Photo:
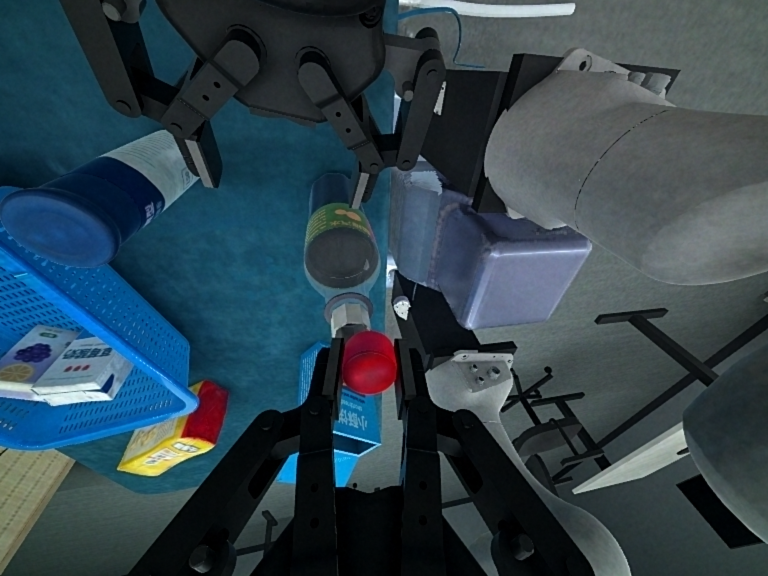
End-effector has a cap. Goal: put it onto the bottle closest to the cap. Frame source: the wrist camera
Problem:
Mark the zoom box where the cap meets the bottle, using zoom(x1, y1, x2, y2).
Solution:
zoom(300, 280, 430, 410)
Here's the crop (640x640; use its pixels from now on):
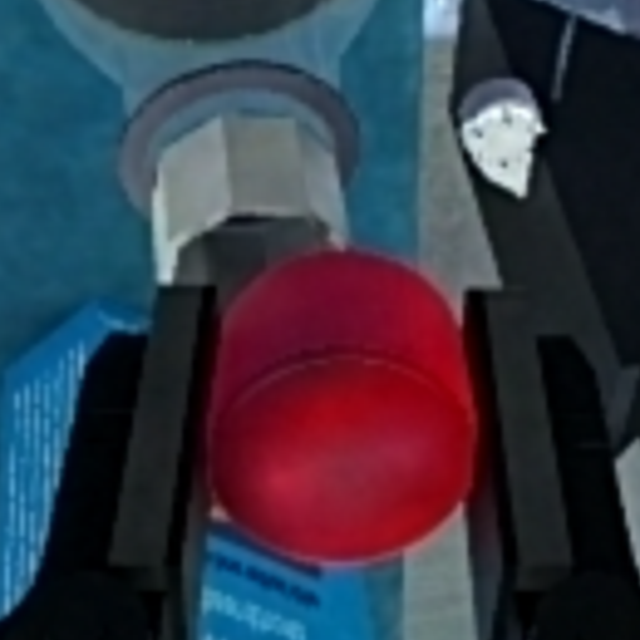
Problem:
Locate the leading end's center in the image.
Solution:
[340, 358]
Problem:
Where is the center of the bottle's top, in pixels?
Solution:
[255, 271]
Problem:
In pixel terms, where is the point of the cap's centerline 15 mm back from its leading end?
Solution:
[342, 438]
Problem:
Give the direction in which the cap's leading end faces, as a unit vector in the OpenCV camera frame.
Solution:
[-0.07, -0.36, 0.93]
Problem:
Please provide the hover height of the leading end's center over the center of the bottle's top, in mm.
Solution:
11.2 mm
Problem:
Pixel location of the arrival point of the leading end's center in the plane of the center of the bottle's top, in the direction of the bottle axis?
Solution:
[327, 287]
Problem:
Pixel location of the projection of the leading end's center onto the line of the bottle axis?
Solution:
[264, 343]
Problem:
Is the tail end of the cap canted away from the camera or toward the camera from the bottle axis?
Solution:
toward
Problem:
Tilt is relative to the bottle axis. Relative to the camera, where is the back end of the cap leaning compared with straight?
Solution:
Toward the camera
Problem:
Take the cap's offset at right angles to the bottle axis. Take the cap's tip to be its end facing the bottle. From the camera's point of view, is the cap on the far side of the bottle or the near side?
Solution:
The far side
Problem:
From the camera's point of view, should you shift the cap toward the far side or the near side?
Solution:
The near side
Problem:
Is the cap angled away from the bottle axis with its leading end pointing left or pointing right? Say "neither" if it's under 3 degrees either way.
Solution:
right
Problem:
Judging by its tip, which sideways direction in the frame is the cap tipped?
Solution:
Right
